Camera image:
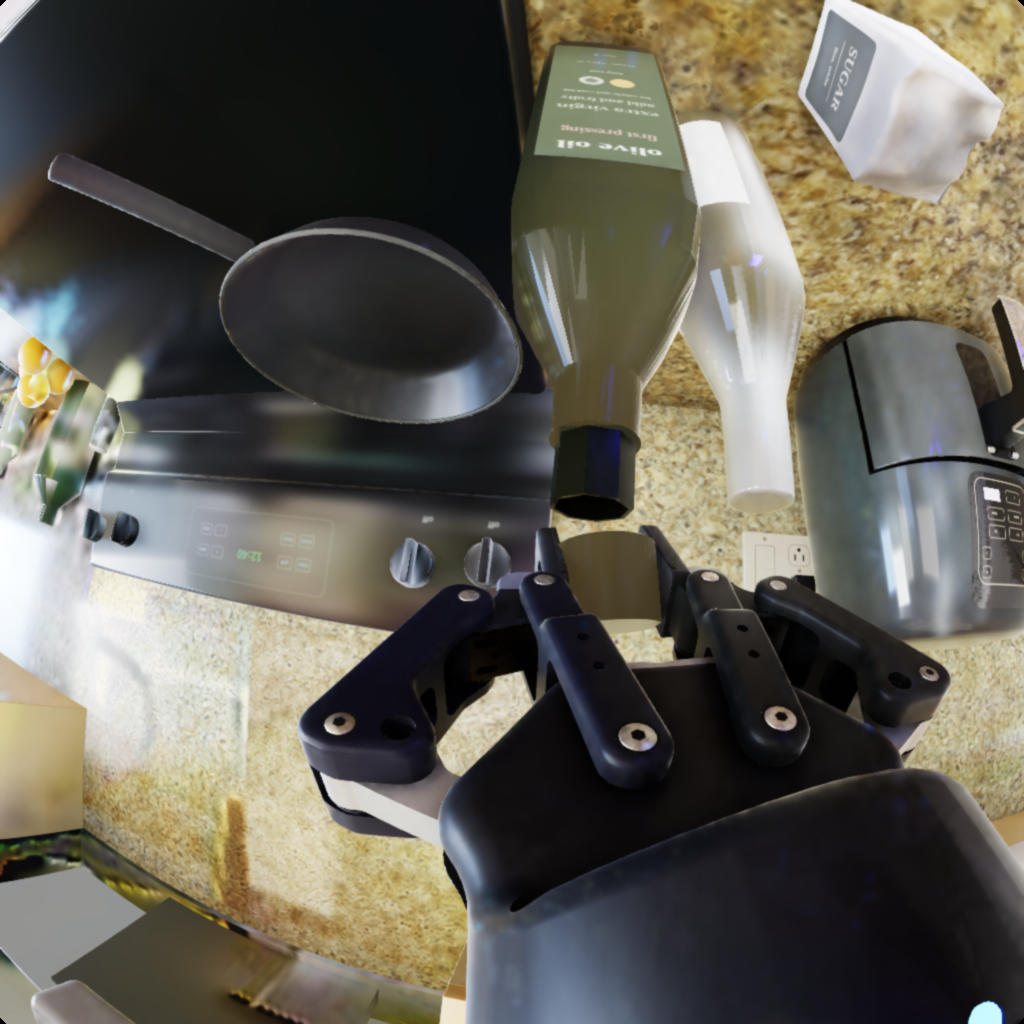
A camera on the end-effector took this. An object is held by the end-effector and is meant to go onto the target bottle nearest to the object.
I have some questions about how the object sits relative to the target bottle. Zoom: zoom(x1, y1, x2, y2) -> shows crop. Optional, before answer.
zoom(500, 460, 710, 670)
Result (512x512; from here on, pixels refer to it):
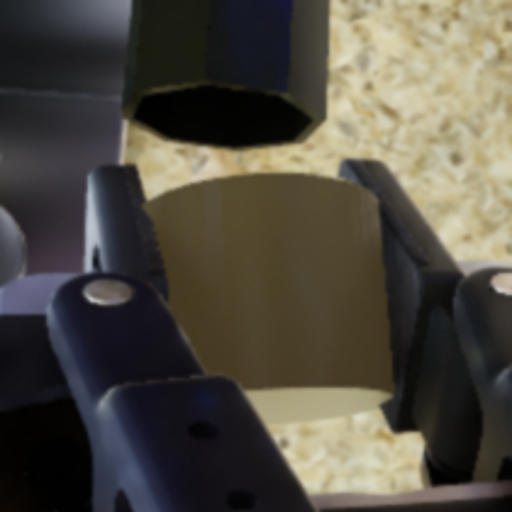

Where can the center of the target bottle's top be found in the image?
(221, 118)

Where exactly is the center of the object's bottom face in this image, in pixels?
(254, 212)

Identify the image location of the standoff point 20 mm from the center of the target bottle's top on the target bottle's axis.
(209, 272)

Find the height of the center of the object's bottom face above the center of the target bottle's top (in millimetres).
11

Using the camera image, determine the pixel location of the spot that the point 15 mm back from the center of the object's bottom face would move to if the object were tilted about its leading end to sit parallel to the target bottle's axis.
(246, 327)

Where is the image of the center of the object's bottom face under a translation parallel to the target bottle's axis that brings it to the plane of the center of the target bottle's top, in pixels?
(259, 133)

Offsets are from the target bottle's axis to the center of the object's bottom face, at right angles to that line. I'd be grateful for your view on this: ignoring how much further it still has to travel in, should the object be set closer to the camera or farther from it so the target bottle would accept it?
closer

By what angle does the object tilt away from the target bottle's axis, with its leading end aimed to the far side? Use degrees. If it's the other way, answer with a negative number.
+2.5

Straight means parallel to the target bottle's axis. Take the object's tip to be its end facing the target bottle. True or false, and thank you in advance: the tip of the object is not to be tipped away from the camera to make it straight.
True
